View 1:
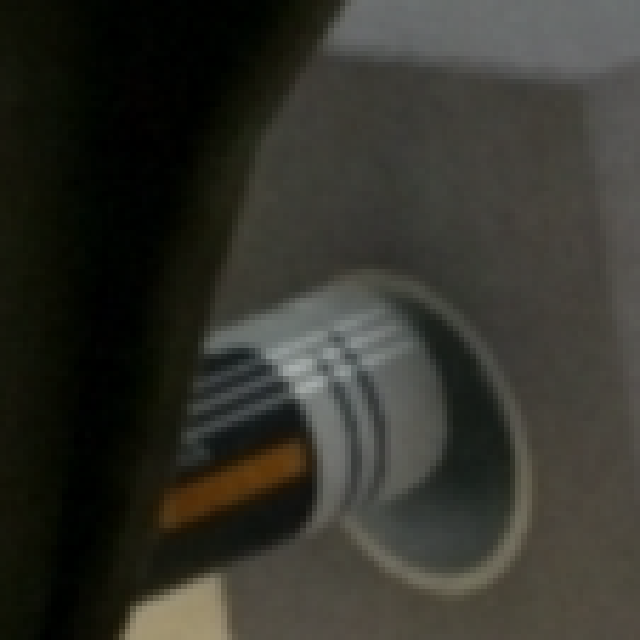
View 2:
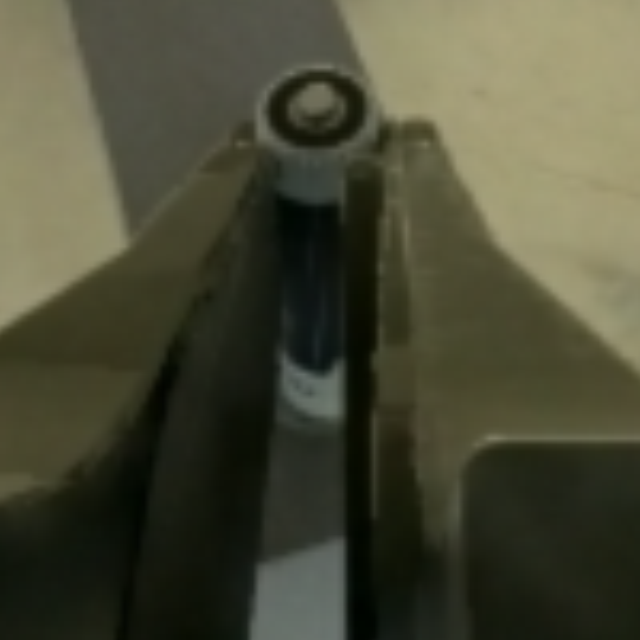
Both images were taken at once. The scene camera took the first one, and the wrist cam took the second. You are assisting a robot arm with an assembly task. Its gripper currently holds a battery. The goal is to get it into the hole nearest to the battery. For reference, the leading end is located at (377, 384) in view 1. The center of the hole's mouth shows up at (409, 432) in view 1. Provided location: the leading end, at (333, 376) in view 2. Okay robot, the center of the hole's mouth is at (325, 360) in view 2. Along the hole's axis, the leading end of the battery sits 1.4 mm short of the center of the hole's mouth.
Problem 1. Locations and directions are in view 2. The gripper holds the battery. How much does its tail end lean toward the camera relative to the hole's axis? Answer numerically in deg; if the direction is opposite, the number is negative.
-0.1

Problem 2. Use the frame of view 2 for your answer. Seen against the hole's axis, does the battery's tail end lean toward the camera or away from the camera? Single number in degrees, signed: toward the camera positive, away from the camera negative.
-0.1

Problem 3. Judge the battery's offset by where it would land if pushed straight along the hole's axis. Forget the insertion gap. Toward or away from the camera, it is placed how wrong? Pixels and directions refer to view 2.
Too much toward the camera

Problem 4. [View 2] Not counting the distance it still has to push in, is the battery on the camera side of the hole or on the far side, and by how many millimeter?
On the camera side, 2.8 mm.

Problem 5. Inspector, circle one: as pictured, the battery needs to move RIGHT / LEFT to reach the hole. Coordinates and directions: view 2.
Left

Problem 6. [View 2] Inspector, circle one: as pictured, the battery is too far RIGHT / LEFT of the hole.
Right
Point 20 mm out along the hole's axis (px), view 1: (99, 566)
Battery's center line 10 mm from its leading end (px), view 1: (222, 449)
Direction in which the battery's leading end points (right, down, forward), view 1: [0.69, -0.32, 0.64]
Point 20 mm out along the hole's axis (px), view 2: (315, 247)
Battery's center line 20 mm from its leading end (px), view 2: (326, 262)
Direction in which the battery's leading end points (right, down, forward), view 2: [-0.01, 0.72, 0.69]
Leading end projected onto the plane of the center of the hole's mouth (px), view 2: (334, 383)
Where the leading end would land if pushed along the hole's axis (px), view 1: (399, 375)
